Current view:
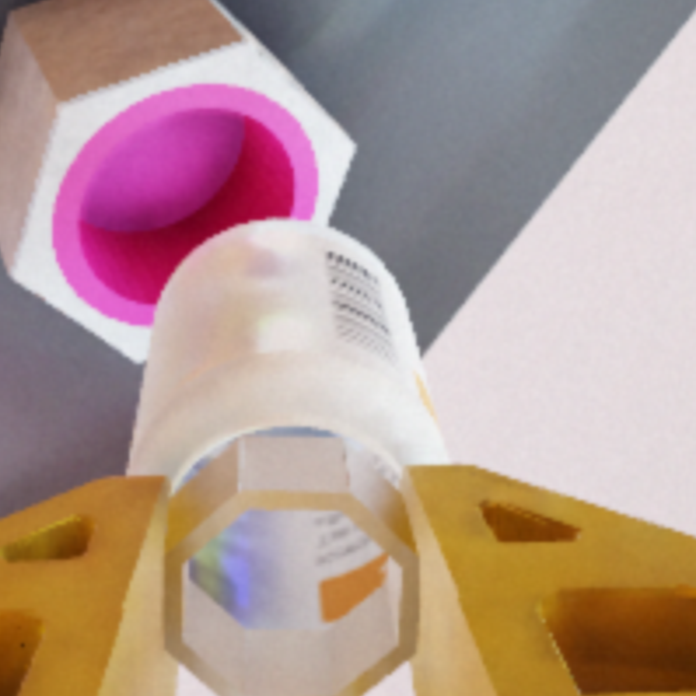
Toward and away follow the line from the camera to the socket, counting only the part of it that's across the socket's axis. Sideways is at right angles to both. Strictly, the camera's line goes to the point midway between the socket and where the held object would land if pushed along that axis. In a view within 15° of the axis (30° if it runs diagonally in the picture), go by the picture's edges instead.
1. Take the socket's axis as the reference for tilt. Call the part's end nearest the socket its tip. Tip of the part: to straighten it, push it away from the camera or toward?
Toward
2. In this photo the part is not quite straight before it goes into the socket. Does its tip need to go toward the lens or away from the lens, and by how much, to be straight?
Toward the lens, 21°
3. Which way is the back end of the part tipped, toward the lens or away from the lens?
Toward the lens
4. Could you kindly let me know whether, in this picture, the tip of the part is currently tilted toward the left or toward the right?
The tip is tilted toward the right.
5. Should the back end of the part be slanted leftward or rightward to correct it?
It should be slanted rightward.
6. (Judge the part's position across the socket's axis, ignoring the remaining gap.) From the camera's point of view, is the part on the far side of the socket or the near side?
The near side
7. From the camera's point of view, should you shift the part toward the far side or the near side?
The far side
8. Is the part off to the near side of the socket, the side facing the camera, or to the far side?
near
